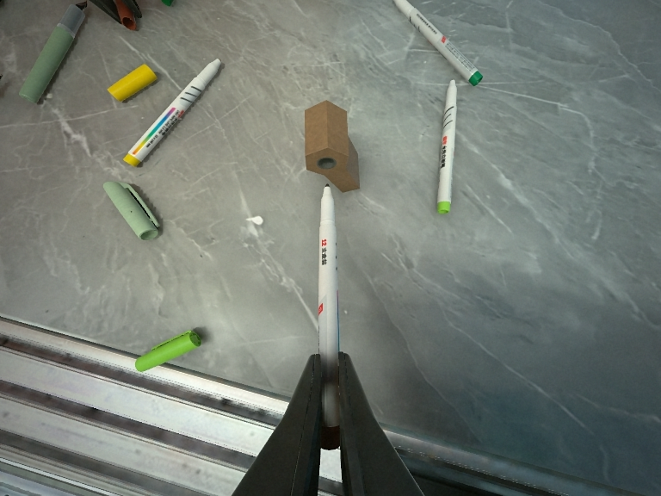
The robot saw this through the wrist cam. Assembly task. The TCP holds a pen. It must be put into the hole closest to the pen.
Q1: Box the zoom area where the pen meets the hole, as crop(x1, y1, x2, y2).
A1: crop(290, 150, 390, 250)
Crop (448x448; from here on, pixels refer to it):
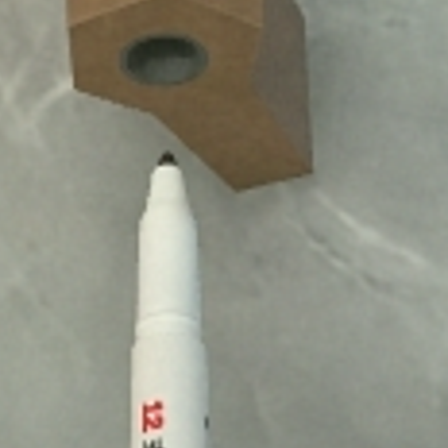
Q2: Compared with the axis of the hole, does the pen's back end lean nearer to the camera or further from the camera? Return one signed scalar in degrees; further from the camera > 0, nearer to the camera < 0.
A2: -13
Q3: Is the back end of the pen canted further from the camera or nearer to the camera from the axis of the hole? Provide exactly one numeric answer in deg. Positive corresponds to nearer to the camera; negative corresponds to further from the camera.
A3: 13
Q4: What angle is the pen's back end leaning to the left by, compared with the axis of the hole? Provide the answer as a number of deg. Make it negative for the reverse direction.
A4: 1
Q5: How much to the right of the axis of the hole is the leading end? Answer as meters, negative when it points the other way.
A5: 0.0001
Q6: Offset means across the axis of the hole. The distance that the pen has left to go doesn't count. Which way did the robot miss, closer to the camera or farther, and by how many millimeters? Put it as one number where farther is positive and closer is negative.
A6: +2.8 mm
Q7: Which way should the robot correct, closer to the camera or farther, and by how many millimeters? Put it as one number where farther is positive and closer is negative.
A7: -2.8 mm
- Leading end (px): (167,152)
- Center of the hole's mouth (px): (163,61)
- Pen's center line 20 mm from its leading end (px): (168,267)
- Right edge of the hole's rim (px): (202,60)
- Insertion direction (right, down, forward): [-0.03, -0.98, 0.19]
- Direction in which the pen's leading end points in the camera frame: [-0.01, -0.92, 0.40]
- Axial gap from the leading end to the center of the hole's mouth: 0.0131 m
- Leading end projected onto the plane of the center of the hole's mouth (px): (165,71)
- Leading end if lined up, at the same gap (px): (166,143)
